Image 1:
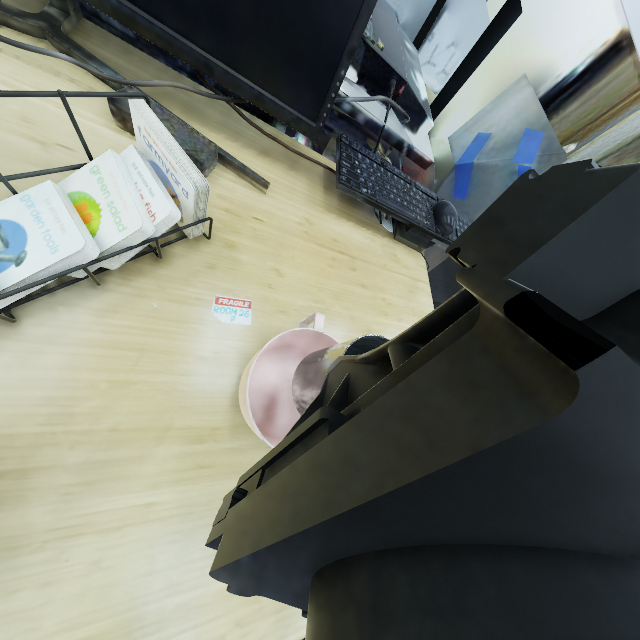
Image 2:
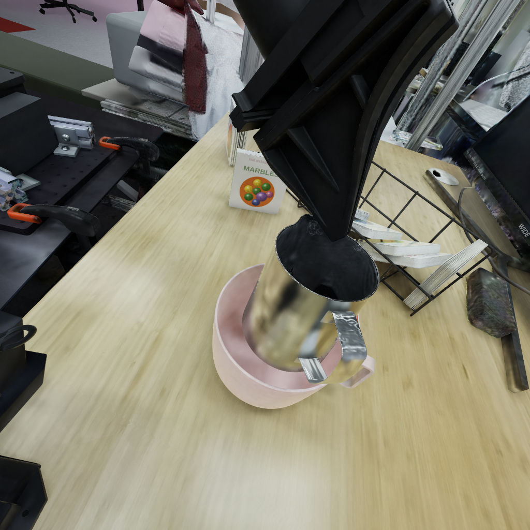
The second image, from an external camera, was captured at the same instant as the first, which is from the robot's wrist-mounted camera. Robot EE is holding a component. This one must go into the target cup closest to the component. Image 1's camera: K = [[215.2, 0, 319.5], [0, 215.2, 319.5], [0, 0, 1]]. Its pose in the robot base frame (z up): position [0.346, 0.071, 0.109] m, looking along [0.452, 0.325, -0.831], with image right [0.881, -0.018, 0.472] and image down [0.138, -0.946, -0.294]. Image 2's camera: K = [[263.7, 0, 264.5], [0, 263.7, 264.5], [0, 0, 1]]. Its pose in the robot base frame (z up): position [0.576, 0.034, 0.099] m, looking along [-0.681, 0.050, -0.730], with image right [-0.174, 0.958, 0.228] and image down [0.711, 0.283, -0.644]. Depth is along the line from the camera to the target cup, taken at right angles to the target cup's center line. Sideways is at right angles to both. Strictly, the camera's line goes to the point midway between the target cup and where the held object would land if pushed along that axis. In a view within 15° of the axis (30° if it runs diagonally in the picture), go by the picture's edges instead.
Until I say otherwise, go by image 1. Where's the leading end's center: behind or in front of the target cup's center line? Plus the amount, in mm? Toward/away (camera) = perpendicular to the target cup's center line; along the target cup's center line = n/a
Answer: behind, 14.8 mm

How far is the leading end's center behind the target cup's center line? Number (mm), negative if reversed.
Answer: 14.8

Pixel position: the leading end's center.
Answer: (326, 387)

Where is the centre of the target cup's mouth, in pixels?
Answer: (311, 387)

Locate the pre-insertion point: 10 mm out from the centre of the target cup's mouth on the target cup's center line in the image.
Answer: (315, 387)

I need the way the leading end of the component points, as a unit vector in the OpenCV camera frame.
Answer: [-0.42, 0.31, 0.85]

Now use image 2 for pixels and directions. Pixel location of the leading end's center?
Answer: (286, 327)

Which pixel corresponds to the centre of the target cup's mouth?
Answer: (286, 316)

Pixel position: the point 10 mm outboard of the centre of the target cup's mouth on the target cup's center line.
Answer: (289, 310)

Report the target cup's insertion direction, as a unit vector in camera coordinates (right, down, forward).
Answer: [-0.23, 0.64, 0.73]

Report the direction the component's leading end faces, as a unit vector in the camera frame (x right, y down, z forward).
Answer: [-0.25, 0.68, 0.69]

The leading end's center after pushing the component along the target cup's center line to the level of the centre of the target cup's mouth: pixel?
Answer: (284, 330)

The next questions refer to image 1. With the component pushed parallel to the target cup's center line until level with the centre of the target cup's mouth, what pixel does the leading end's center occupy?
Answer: (323, 387)

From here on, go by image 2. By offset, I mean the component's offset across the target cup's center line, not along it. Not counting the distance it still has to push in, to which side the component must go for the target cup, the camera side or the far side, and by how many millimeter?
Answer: To the far side, 14.0 mm.

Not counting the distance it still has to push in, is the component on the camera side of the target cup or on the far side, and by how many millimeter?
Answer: On the camera side, 14.0 mm.
